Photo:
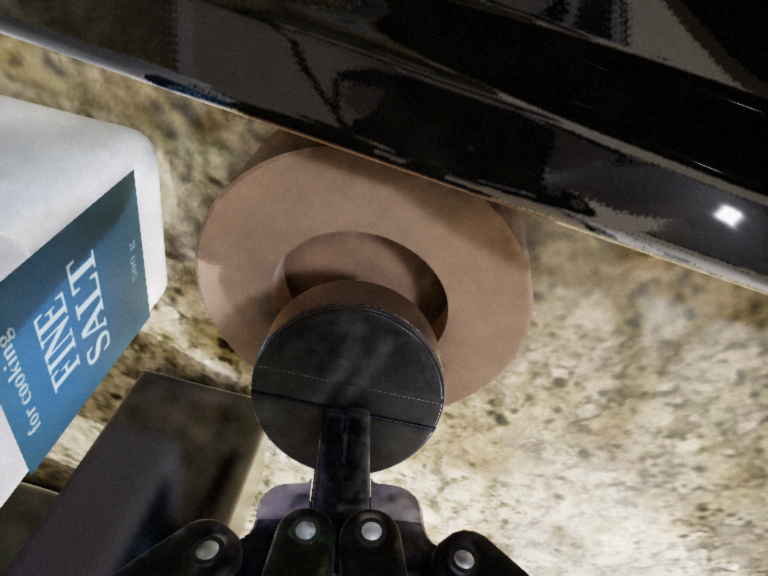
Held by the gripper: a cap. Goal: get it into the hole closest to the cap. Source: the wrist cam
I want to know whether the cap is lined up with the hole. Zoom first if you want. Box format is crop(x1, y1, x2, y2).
crop(270, 180, 570, 480)
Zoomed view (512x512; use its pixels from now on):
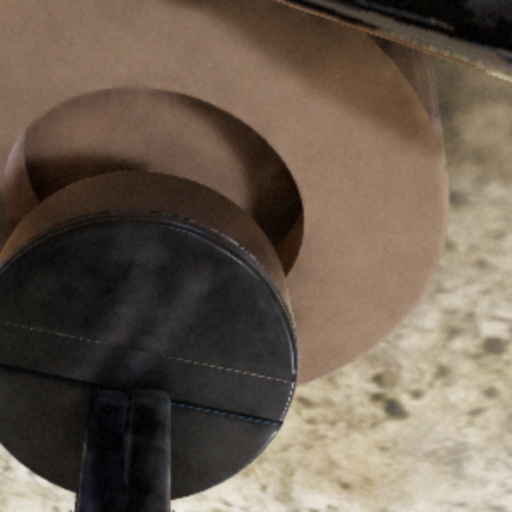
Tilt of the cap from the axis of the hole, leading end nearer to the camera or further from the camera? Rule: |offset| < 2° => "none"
Further
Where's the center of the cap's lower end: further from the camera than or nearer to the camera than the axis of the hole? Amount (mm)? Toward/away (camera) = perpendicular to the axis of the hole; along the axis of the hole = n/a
Further, 15 mm
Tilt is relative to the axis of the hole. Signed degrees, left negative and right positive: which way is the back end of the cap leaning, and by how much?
+4°
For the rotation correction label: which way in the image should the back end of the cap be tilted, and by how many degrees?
Left, 4°
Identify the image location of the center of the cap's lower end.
(140, 307)
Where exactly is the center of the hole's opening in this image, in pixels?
(151, 217)
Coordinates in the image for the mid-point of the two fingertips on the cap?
(125, 434)
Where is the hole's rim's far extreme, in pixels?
(124, 317)
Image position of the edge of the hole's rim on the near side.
(184, 94)
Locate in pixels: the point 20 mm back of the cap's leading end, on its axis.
(132, 367)
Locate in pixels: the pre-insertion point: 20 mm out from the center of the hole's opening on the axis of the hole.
(129, 294)
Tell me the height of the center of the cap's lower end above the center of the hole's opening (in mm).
9 mm
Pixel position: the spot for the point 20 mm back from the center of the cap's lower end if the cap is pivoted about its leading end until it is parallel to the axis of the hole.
(117, 392)
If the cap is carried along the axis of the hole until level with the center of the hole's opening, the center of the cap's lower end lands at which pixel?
(148, 275)
